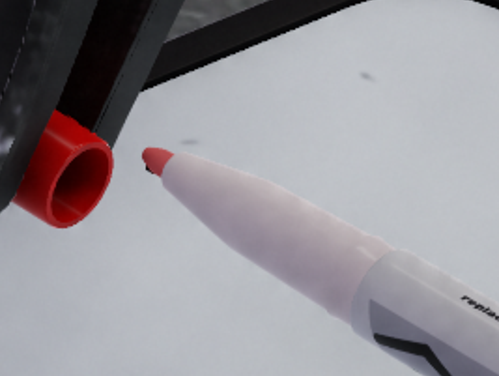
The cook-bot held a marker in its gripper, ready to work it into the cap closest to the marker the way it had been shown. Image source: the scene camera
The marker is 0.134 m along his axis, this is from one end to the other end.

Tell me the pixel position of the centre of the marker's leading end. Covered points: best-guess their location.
[144, 152]
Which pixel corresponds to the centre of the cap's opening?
[80, 185]
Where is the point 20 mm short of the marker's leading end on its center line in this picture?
[287, 237]
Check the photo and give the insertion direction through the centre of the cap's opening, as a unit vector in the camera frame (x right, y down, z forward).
[-0.71, -0.46, 0.54]
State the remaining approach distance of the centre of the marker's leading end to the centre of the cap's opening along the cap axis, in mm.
5.7 mm
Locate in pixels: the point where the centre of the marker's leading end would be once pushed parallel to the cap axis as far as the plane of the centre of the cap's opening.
[104, 127]
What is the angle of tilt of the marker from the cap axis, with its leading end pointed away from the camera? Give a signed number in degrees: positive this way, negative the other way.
1
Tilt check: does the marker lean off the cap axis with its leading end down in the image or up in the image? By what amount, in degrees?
1° down
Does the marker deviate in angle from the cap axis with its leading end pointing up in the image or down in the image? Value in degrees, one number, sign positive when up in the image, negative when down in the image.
-1
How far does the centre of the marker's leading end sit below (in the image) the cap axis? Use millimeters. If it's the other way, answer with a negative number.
-6.5
